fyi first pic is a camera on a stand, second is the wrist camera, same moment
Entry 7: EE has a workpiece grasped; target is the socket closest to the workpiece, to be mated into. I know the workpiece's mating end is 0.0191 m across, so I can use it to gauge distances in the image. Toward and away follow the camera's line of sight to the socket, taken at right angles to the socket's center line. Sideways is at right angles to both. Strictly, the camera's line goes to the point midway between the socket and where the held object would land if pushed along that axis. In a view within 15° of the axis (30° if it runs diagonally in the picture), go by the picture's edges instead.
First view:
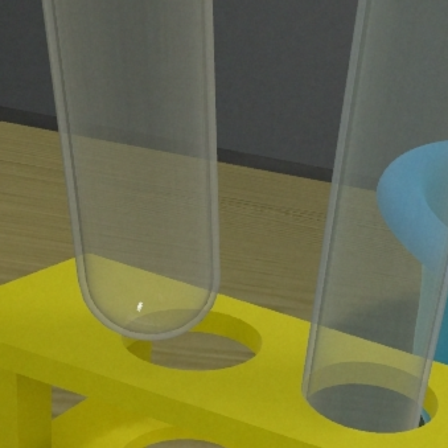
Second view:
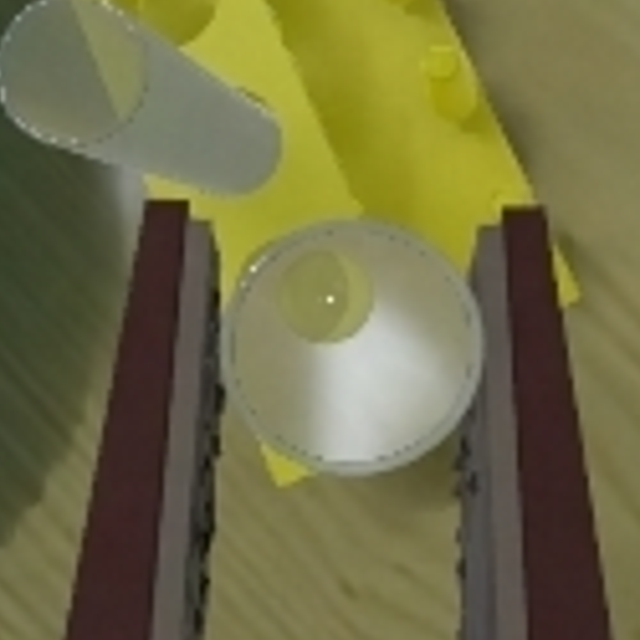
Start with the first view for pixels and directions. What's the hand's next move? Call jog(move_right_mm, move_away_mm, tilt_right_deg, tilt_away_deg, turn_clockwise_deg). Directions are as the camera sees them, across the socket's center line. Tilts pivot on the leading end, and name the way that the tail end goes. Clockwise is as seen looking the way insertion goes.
jog(5.7, 3.2, 6, 3, 0)

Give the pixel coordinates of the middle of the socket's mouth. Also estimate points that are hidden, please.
(194, 337)

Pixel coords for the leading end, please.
(155, 331)

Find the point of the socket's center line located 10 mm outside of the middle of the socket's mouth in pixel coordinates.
(198, 283)

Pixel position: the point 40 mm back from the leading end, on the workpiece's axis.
(135, 74)

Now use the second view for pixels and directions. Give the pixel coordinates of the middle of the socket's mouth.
(292, 292)

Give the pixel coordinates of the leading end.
(325, 295)

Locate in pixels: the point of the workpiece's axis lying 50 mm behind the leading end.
(328, 301)

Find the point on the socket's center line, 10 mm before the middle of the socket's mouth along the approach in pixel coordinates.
(285, 292)

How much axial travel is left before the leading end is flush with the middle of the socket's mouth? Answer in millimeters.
2.4 mm

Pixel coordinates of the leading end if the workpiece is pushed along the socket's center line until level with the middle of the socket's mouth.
(326, 295)

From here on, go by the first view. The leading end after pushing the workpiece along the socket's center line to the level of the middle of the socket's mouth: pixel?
(155, 345)

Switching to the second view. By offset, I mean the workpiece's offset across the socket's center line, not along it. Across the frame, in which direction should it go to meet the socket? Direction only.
left

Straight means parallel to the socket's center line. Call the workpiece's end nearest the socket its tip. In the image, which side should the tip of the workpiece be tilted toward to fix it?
Right

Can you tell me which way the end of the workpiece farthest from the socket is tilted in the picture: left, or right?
Right
